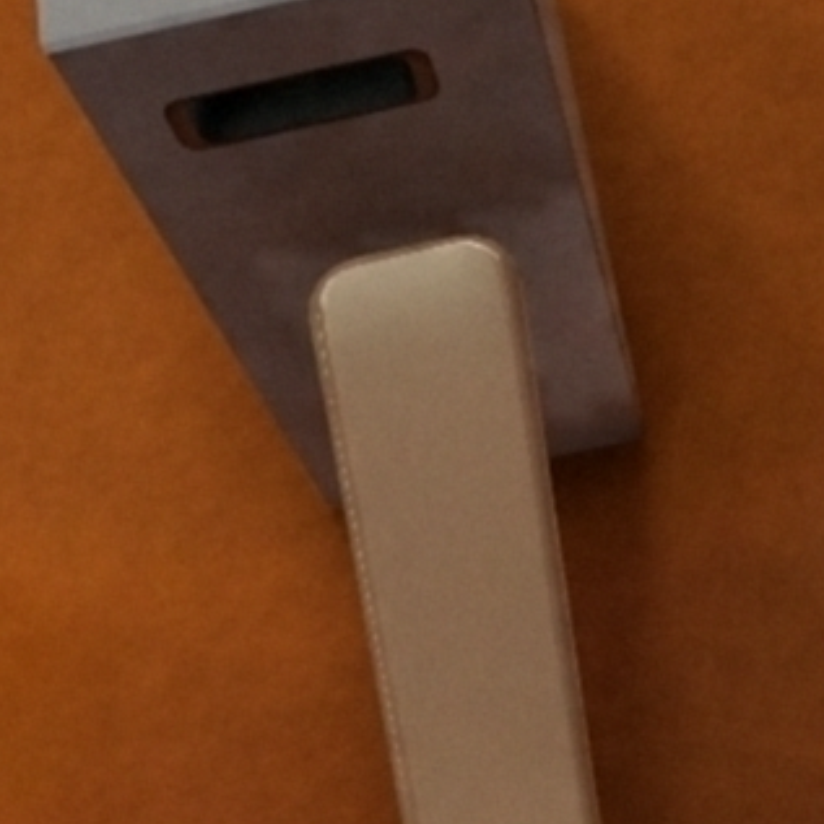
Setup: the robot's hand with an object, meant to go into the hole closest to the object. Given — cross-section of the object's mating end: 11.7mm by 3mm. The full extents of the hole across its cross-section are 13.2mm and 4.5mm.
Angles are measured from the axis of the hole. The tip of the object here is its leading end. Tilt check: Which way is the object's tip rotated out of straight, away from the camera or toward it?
The tip is rotated 3° away from the camera.
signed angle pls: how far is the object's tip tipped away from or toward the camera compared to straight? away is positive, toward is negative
+3°
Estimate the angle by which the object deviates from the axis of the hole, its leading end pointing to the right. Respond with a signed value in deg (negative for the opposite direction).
0
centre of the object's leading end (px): (408, 256)
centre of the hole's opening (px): (303, 100)
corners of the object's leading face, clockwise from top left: (308, 263), (498, 221), (506, 250), (321, 291)
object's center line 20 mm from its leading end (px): (461, 574)
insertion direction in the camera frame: [-0.18, -0.87, 0.46]
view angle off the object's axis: 56°
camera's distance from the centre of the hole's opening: 12.4 cm
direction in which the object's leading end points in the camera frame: [-0.19, -0.84, 0.50]
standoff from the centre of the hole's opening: 11.4 mm
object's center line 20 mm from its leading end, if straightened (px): (459, 583)
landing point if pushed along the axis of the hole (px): (383, 93)
